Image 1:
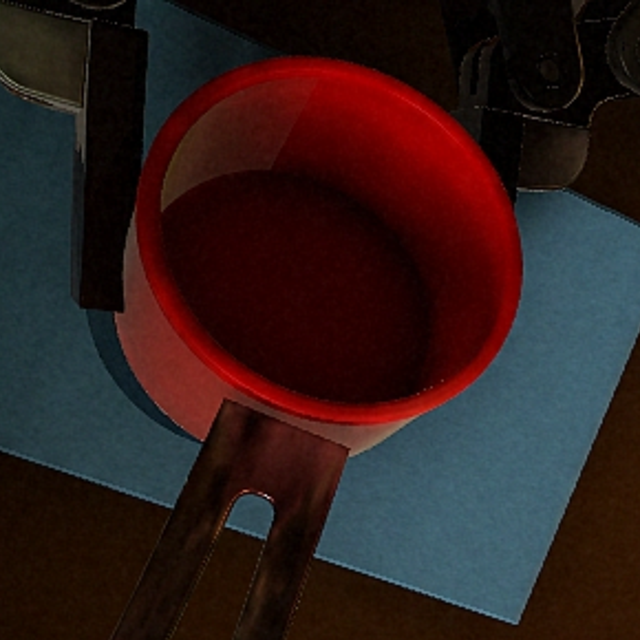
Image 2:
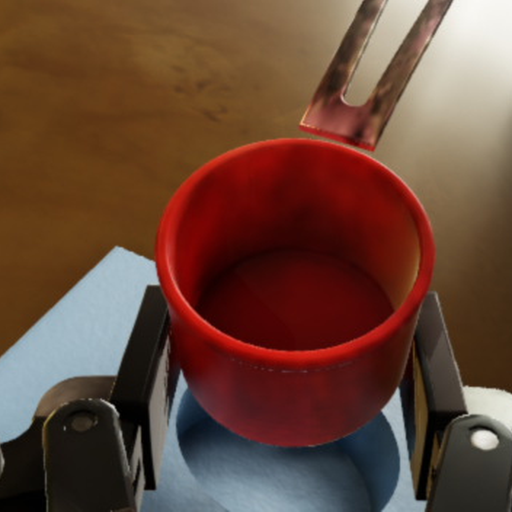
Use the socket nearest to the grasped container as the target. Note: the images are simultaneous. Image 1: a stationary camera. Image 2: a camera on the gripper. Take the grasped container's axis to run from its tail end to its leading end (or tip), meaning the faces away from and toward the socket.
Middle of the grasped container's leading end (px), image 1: (286, 313)
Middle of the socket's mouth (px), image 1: (252, 303)
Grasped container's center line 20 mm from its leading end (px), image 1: (317, 274)
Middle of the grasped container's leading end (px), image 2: (293, 338)
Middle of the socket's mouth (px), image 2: (291, 433)
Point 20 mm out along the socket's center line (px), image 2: (314, 373)
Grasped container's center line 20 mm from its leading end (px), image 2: (294, 287)
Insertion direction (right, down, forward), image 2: [-0.28, 0.81, 0.51]
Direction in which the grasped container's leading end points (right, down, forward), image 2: [-0.04, 0.61, 0.79]
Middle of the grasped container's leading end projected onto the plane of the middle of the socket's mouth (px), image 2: (261, 427)
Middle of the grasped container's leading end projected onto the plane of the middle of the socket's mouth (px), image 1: (295, 309)

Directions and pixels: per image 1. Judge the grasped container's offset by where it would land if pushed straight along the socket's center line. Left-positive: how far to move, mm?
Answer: 7.1 mm

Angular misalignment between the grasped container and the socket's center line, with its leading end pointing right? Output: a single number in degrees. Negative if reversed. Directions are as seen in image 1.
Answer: -16

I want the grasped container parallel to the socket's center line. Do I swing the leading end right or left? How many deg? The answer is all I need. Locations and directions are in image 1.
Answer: 16° right

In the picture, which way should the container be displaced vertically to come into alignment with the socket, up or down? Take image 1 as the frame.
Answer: Up

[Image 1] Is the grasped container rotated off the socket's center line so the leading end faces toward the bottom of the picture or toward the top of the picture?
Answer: Down

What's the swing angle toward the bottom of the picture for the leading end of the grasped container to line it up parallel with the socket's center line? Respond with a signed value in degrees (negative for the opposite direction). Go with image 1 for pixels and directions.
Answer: -18

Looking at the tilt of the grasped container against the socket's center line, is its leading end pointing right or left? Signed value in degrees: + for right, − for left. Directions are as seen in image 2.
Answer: 9

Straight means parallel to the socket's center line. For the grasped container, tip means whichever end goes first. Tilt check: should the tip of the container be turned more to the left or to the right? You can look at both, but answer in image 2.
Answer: left
